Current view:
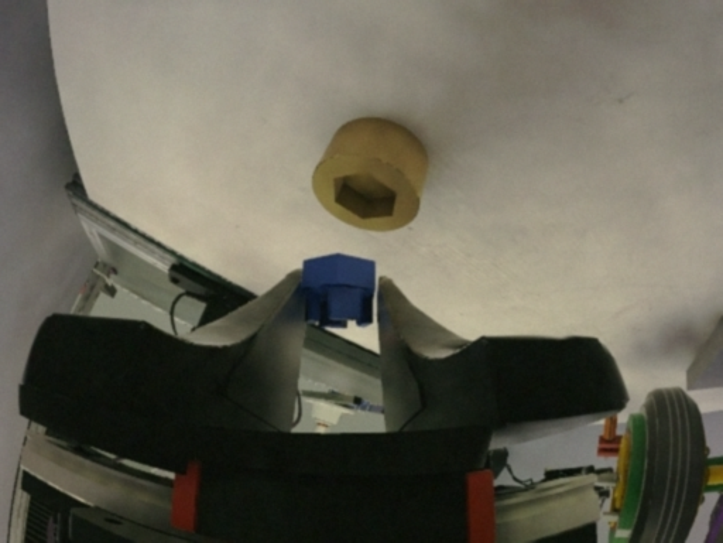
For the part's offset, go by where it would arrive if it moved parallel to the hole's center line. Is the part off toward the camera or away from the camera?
away from the camera
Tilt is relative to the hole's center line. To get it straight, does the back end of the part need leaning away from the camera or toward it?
Toward the camera
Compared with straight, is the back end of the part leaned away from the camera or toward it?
Away from the camera
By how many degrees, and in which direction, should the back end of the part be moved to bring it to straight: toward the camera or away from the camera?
7°, toward the camera
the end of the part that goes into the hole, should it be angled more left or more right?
right
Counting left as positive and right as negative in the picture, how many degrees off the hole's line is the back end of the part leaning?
-17°
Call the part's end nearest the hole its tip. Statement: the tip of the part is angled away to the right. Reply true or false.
false
